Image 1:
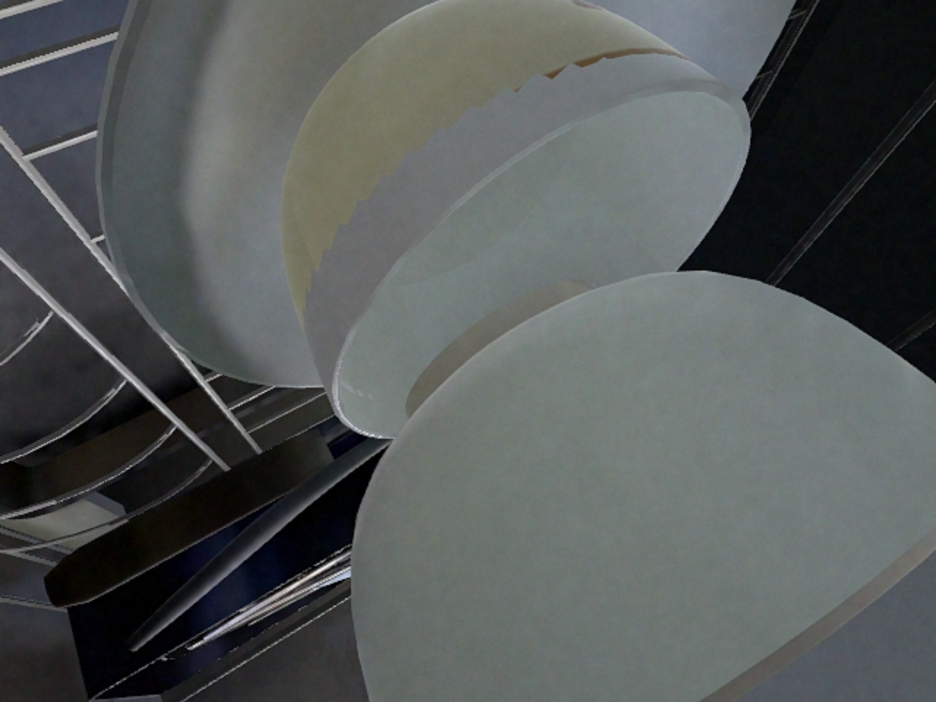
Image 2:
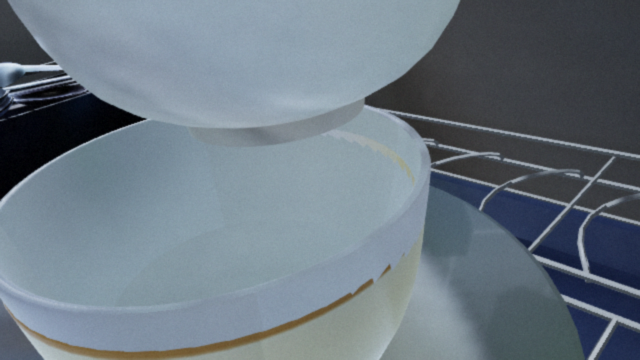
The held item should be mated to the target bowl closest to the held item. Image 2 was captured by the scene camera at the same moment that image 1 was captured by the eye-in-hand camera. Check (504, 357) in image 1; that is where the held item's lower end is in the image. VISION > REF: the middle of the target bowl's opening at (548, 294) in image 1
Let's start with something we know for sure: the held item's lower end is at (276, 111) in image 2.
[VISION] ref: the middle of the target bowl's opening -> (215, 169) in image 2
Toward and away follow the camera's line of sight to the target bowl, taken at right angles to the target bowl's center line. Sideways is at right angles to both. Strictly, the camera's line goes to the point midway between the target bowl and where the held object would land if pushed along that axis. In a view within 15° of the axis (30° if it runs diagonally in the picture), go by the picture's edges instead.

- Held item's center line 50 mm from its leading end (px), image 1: (648, 563)
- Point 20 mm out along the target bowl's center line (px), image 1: (598, 359)
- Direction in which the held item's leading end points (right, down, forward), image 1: [-0.52, -0.77, 0.37]
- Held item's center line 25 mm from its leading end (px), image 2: (260, 19)
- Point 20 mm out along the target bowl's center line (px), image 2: (198, 98)
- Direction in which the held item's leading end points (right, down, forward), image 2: [0.12, 0.89, 0.45]
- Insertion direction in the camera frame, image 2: [0.13, 0.88, 0.45]
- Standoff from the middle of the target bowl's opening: 10 mm
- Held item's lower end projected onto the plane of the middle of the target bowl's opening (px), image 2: (282, 145)
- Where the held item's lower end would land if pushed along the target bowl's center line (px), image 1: (478, 321)

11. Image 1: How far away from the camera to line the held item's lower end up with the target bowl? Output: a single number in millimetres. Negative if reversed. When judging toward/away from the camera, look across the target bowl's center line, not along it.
12

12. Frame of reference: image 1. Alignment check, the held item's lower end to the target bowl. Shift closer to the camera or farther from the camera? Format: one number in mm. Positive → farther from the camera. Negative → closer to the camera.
12

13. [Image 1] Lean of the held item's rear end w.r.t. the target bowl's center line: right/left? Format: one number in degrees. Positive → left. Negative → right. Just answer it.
0.4
